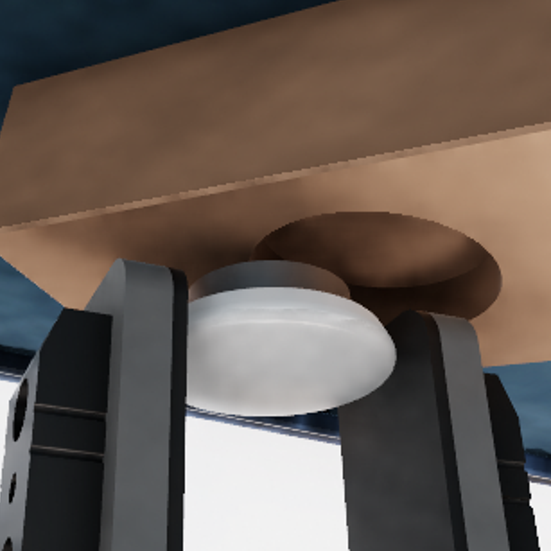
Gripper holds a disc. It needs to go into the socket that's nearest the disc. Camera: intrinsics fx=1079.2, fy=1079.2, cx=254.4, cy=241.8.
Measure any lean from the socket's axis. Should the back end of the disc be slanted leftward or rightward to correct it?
It should be slanted leftward.
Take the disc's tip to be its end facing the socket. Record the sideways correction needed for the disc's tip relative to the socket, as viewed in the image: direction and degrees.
Right, 8°
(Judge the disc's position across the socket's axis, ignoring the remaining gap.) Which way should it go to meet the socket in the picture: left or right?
Right
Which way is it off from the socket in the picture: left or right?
Left
